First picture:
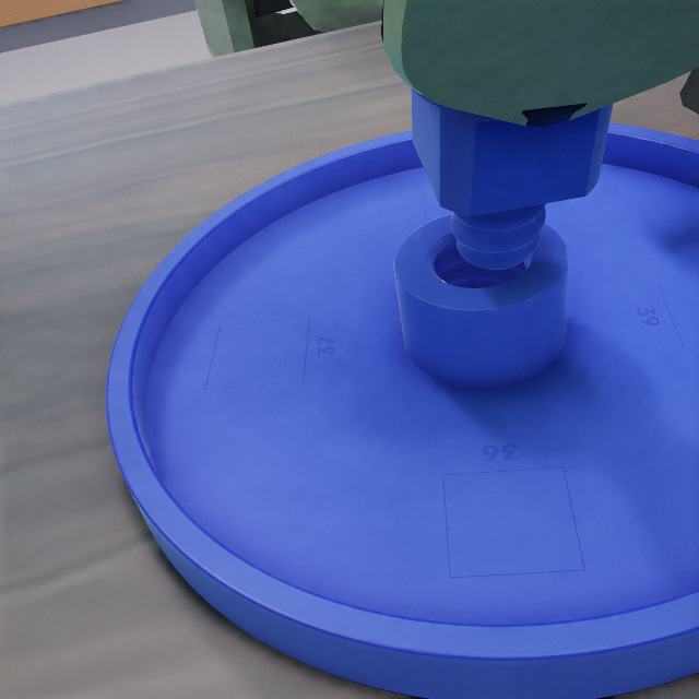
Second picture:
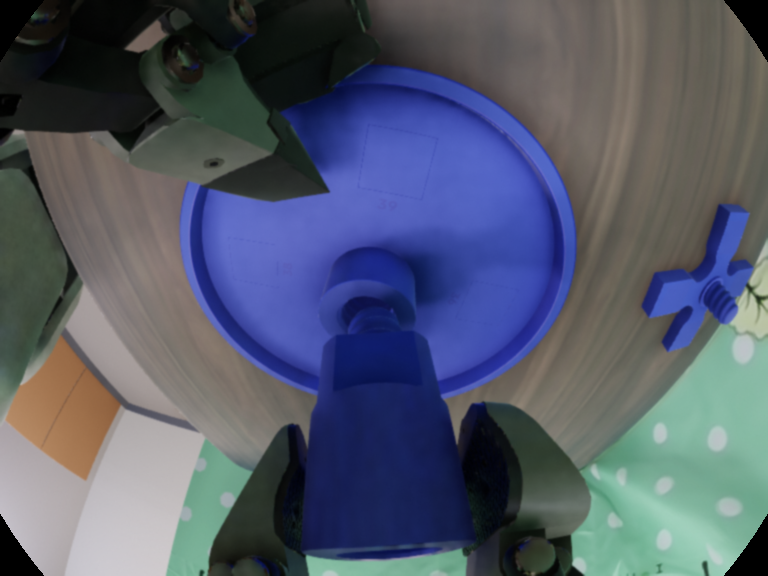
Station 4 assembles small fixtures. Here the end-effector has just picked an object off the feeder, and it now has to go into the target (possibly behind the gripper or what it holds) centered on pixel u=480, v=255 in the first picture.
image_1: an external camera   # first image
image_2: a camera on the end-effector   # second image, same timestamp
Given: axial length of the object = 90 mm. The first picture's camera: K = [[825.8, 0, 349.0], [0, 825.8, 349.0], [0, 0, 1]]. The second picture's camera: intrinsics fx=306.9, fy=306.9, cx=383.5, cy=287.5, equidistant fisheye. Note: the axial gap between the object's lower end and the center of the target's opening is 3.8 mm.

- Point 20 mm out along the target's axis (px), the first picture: (476, 186)
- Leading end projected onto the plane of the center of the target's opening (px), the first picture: (494, 262)
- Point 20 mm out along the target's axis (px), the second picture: (361, 354)
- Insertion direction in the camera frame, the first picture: [0.15, 0.74, 0.65]
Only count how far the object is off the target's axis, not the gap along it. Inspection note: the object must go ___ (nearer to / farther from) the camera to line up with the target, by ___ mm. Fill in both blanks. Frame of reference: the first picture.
Farther from, 3 mm
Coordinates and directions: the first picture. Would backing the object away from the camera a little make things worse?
No
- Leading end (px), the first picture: (493, 249)
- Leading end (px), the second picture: (374, 321)
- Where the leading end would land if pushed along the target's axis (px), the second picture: (374, 315)
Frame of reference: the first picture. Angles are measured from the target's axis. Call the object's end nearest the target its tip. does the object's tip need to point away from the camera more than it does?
no
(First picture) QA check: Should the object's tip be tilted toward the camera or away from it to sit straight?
The tip should be tilted 6° toward the camera.
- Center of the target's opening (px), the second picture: (366, 318)
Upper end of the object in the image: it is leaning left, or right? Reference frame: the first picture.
right
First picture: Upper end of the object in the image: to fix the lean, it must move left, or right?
left
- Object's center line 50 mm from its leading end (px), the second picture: (380, 425)
